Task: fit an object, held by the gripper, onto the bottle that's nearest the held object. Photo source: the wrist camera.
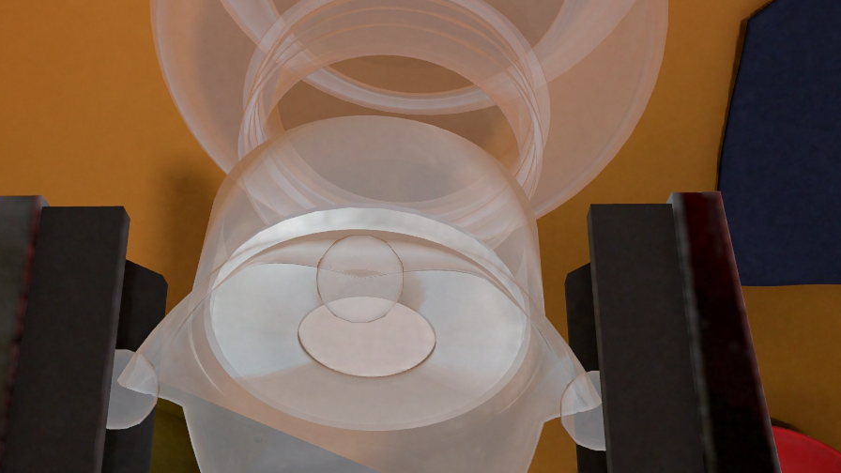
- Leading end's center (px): x=373, y=243
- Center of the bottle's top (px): x=386, y=173
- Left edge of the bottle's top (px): x=236, y=153
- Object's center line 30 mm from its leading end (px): x=358, y=458
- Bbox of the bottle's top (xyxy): [238, 41, 536, 284]
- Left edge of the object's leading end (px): x=209, y=227
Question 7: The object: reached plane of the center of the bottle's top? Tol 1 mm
No
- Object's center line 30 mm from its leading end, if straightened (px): x=347, y=442
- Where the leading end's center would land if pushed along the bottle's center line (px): x=380, y=197
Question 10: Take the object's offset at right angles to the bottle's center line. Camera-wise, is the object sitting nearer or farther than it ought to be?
farther
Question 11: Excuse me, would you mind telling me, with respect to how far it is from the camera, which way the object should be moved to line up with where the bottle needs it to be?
Nearer the camera
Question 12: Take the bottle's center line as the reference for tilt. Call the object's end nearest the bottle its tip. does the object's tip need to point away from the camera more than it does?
yes
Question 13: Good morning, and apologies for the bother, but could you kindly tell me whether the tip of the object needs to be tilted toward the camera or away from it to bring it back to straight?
Away
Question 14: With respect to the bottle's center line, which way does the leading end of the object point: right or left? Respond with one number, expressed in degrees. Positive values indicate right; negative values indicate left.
-2
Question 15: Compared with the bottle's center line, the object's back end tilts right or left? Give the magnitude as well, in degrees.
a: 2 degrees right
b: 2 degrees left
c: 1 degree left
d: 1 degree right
a
